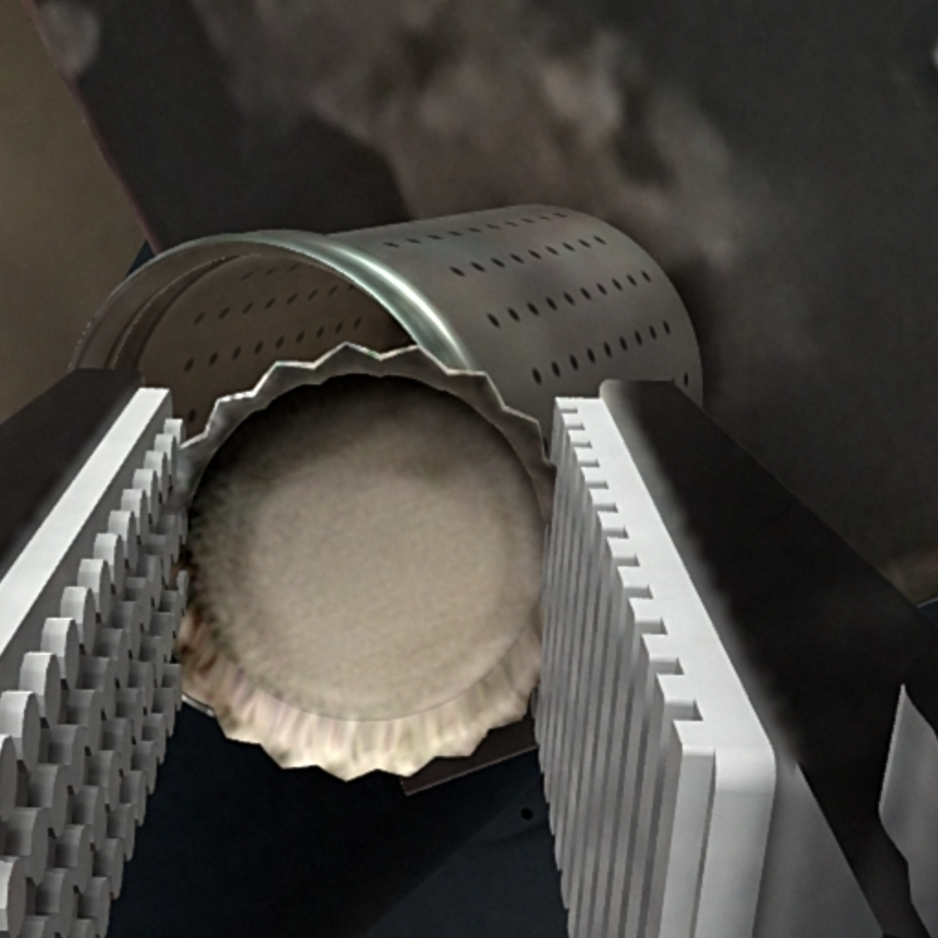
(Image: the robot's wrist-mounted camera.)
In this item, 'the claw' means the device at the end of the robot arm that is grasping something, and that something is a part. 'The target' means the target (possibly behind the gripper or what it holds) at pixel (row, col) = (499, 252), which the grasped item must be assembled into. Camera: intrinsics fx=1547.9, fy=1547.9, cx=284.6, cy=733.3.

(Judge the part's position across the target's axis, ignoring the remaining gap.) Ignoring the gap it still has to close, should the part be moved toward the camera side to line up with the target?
No

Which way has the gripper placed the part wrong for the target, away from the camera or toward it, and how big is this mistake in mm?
Toward the camera, 10.8 mm.

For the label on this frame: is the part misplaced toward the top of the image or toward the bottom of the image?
Bottom

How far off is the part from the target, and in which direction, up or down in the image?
6.4 mm down

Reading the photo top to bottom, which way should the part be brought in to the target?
Toward the top

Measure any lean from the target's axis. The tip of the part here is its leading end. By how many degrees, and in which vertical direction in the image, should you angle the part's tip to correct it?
13° down

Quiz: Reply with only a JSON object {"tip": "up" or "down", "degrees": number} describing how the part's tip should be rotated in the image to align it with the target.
{"tip": "down", "degrees": 13}

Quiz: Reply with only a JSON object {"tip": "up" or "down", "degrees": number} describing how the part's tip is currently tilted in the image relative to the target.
{"tip": "up", "degrees": 13}

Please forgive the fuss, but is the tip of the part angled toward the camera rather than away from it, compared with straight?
No
